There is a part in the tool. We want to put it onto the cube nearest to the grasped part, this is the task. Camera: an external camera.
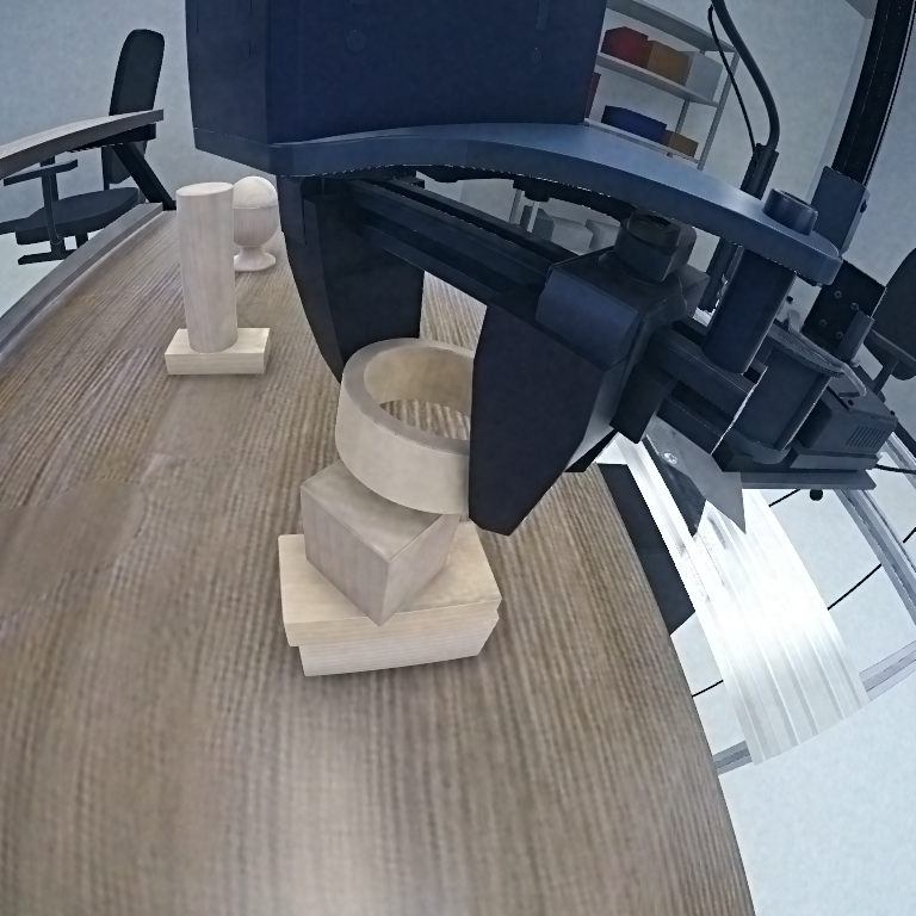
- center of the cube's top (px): x=385, y=488
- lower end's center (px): x=428, y=443
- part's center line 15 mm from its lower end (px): x=444, y=386
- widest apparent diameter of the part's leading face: 188 px
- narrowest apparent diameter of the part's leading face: 116 px
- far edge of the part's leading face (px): x=433, y=394
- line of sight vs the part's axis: 53.0°
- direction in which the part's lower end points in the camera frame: [-0.26, 0.75, 0.61]
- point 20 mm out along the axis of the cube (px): x=393, y=421
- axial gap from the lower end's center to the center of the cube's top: 12 mm
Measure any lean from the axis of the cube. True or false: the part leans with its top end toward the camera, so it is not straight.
False
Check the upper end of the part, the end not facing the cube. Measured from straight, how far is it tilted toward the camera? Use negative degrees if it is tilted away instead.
-3.9°
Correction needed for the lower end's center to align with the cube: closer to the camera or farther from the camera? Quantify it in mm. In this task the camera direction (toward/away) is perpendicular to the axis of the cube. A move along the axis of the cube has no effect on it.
closer, 4 mm
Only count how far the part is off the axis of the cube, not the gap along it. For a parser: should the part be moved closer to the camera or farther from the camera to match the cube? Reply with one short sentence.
It should be moved closer to the camera.
